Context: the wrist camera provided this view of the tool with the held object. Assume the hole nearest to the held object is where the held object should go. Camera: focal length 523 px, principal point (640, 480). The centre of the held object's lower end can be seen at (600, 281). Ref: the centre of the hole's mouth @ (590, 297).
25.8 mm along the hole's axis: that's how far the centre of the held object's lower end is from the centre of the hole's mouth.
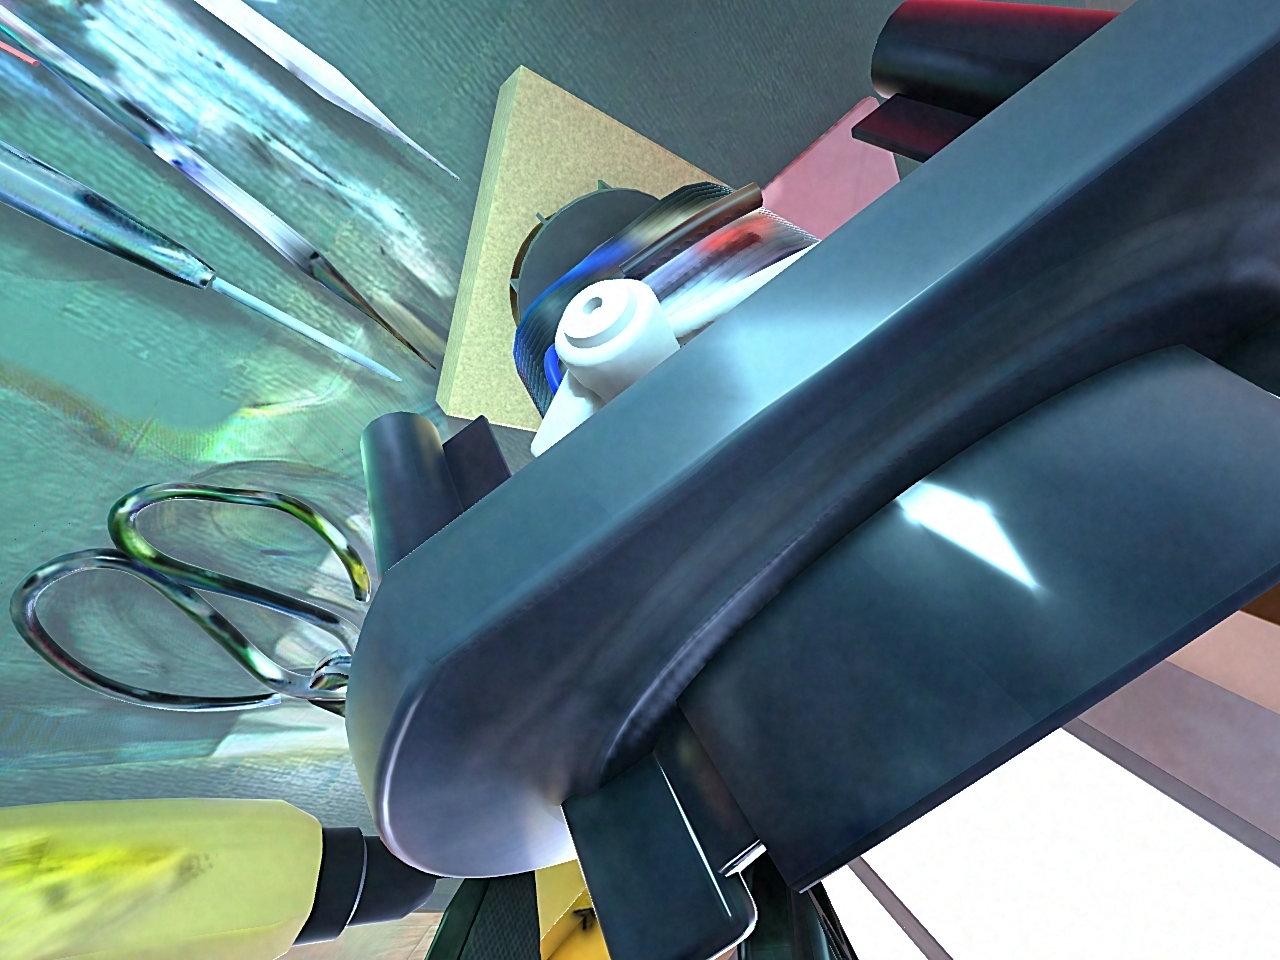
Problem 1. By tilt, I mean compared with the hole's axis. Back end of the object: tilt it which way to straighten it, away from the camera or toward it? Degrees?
Toward the camera, 1.6°
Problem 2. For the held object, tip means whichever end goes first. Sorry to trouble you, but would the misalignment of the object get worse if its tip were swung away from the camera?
No
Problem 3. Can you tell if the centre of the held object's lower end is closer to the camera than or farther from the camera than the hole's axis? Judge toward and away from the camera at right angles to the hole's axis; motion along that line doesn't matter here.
closer
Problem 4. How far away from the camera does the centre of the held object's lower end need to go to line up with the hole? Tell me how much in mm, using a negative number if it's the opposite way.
+7.8
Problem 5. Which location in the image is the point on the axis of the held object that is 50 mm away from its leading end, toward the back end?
(665, 352)
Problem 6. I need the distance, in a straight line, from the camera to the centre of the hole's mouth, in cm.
22.7 cm
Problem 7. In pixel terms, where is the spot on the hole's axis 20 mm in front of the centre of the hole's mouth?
(612, 300)
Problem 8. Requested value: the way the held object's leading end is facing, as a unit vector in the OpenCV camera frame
[-0.43, -0.65, 0.62]
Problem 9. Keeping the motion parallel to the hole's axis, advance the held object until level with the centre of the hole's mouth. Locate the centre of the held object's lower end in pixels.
(573, 280)
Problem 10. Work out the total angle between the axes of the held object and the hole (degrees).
21.5°
